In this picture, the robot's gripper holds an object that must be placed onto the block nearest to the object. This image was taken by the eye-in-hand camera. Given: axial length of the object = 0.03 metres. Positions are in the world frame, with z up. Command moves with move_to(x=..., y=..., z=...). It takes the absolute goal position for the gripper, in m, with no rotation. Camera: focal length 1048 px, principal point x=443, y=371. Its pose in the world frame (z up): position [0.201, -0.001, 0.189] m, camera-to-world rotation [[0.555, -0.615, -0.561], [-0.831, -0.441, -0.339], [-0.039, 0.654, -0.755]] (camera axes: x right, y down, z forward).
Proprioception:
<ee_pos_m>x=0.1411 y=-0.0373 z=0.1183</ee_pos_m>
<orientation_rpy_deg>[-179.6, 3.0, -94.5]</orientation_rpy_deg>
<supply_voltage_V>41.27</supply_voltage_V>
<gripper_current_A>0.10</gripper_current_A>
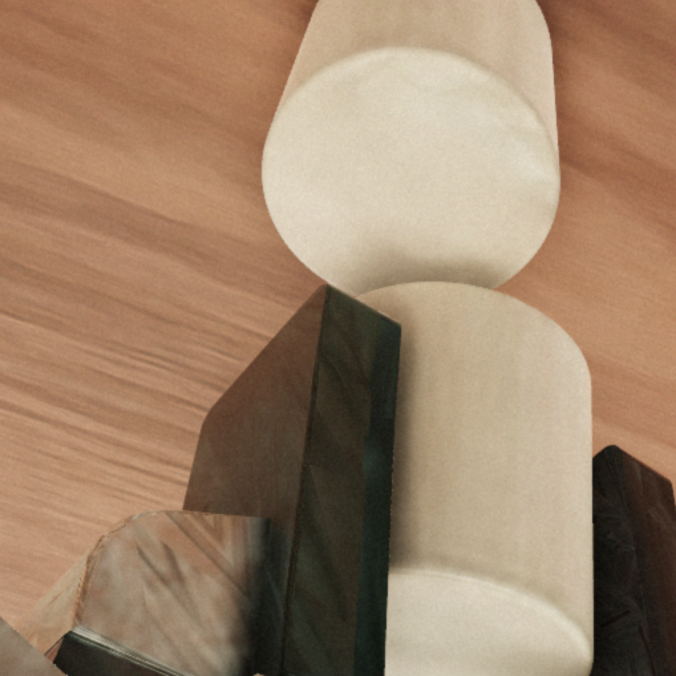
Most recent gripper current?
0.10 A
